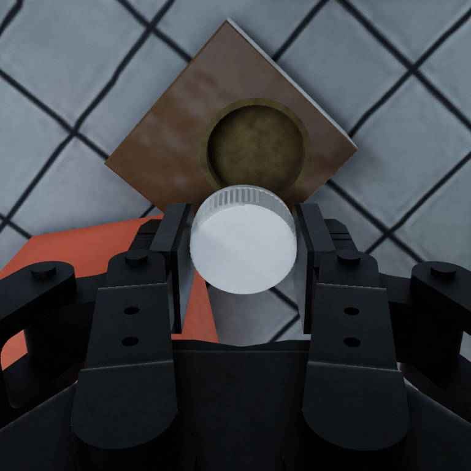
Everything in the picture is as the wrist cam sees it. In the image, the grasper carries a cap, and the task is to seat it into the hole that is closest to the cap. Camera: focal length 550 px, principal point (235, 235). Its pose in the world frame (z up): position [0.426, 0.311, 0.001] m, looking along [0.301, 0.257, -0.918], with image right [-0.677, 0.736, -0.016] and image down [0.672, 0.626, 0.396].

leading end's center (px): (243, 230)
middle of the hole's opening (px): (255, 154)
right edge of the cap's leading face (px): (294, 229)
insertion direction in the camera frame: [0.02, -0.40, 0.92]
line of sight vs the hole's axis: 15.0°
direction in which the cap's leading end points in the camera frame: [0.01, -0.48, 0.88]
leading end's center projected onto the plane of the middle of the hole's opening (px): (243, 205)
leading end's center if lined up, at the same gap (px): (257, 174)
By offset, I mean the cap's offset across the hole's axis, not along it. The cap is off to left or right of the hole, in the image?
Left
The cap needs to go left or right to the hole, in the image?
Right
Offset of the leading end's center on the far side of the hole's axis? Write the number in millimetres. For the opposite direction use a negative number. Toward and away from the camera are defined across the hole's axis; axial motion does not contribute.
17
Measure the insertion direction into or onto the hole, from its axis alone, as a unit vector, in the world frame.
[0.00, 0.00, -1.00]
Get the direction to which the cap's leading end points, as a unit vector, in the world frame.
[-0.07, -0.07, -1.00]
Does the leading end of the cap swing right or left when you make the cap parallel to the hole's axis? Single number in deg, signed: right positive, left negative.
0.1
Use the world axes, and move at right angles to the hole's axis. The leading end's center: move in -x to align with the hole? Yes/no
yes
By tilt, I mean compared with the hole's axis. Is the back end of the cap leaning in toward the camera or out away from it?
away
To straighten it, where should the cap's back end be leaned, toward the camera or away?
It should be leaned toward the camera.
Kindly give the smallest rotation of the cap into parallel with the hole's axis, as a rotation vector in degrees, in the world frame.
[4, -4, 0]
